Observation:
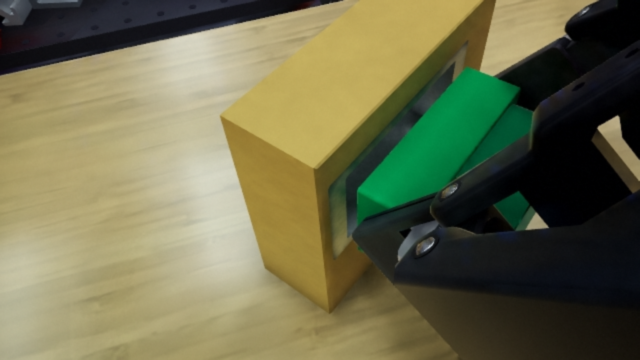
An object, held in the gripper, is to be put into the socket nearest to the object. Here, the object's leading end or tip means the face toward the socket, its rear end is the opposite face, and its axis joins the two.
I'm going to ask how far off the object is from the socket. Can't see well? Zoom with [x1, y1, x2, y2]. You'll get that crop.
[280, 0, 580, 300]
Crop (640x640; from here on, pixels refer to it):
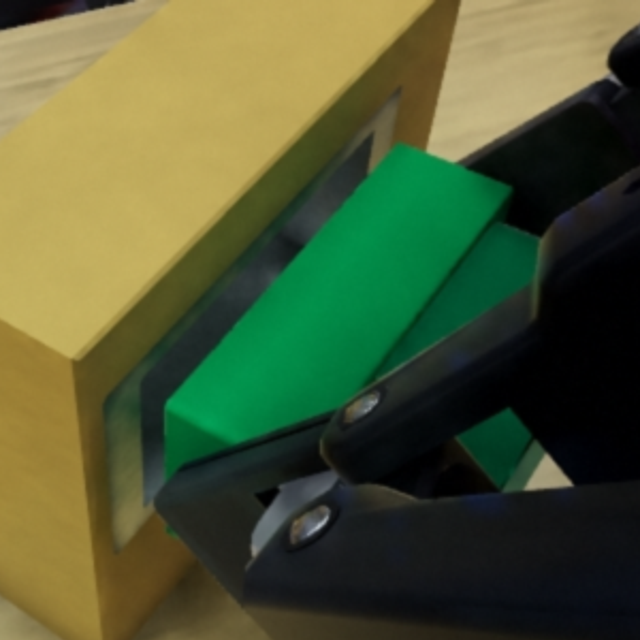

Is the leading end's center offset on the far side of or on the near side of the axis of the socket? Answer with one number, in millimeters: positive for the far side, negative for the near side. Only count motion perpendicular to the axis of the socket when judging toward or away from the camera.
-6.0

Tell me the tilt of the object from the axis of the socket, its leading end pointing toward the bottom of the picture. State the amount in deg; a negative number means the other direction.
1

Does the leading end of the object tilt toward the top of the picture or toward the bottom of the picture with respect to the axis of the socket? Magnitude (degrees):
1 degree down

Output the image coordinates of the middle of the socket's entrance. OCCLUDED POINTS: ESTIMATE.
(261, 316)

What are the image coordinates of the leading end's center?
(284, 333)

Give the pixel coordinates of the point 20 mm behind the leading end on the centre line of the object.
(405, 392)

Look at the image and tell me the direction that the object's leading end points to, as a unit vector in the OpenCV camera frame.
[-0.79, -0.44, 0.42]

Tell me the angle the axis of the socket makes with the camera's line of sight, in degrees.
71

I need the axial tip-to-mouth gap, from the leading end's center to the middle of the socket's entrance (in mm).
6.5

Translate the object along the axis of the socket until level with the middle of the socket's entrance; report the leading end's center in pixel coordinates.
(247, 315)
